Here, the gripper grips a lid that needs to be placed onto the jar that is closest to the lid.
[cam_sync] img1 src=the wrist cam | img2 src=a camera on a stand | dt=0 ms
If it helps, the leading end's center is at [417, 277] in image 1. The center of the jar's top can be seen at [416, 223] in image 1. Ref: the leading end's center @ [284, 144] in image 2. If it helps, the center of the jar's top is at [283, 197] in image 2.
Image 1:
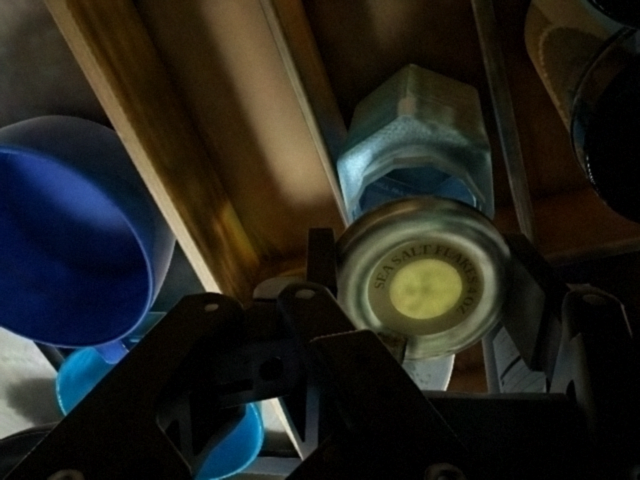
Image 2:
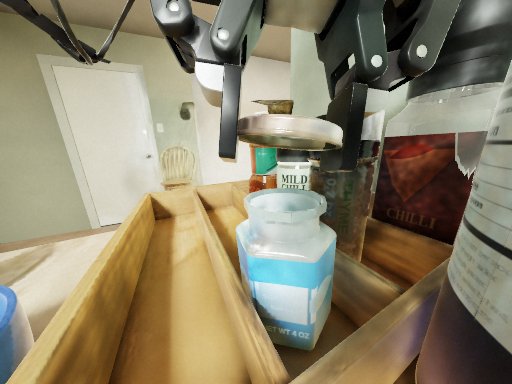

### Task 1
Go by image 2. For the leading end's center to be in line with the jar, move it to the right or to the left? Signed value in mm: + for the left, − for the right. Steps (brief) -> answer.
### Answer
Leading end at [284, 144], jar at [283, 197]
Gap along the axis ≈ 27.4 mm
Pushed straight on, it lands at [284, 197]
Its miss has a component of 0.8 px to the right
Scale that way ≈ 1.89 px/mm
Offset = 0.8 / 1.89 = 0.4 mm
Final answer: 0.4

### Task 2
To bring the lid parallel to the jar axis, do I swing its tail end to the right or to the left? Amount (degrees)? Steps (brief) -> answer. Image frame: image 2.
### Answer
Leading end at [284, 144]
10 mm back along its center line: [287, 122]
If it were straight, that would be at [284, 122]
The difference has a component of 3.0 px to the right
At about 2.14 px/mm, that's 3.0 / 2.14 = 1.4 mm
Its tail end leans asin(1.4 / 10) = 8° that way, so its leading end points to the left
Final answer: Left, 8°

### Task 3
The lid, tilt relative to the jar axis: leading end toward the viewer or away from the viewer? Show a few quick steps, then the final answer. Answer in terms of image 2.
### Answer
If it were straight, the lid would be seen about 90° from end-on
It's seen about 97° from end-on
Its tail end leans 97 - 90 = 7° away from the viewer, so its leading end points toward the viewer
Final answer: Toward
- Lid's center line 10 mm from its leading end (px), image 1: [423, 299]
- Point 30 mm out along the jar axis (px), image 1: [415, 282]
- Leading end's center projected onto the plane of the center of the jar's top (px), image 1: [417, 224]
